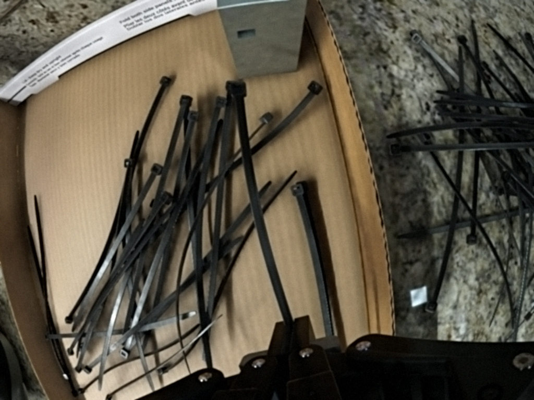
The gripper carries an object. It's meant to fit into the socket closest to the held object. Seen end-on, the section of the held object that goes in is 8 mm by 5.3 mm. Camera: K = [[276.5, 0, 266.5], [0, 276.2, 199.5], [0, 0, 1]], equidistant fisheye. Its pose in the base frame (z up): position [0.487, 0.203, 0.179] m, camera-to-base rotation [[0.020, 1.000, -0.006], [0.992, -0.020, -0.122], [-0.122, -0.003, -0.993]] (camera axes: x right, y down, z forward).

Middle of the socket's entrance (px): (246, 33)
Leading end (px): (237, 83)
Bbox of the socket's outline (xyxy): [236, 28, 256, 38]
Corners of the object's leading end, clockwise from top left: (229, 82), (244, 78), (244, 83), (231, 87)
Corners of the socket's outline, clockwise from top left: (236, 31), (255, 28), (256, 36), (237, 38)
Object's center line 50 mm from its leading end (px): (264, 180)
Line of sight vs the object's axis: 63.0 degrees
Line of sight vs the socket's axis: 54.2 degrees
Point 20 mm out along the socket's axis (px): (250, 64)
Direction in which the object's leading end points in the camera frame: [-0.26, -0.96, 0.03]
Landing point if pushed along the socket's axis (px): (232, 35)
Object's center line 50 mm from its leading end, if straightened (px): (248, 183)
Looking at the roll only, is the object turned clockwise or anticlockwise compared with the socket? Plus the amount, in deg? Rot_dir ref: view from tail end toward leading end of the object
Unclear from this view: somewhere between 7.0 degrees clockwise and 22.0 degrees anticlockwise. A closer look or another angle would help.
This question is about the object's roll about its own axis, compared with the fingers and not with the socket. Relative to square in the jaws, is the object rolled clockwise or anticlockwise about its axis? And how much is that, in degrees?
Can't tell exactly from this view: probably between 27.0 degrees clockwise and 1.0 degrees anticlockwise. I'd look again from closer, or from another side.
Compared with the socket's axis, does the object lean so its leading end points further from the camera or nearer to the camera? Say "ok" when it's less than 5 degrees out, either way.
ok
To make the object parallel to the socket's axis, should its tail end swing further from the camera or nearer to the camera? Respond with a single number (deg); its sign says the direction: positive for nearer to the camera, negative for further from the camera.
-1.2
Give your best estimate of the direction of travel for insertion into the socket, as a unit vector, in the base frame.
[-0.99, -0.10, 0.00]
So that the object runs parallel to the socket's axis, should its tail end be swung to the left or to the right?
Left
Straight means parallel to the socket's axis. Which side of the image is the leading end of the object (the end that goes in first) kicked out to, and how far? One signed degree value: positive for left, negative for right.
8.2°
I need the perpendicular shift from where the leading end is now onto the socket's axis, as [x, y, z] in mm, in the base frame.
[-0.8, 7.2, -1.0]
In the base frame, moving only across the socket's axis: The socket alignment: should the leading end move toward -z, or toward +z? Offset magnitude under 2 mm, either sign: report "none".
none
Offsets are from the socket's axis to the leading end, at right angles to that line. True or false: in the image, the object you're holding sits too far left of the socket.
True
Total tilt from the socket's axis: 8.2 degrees
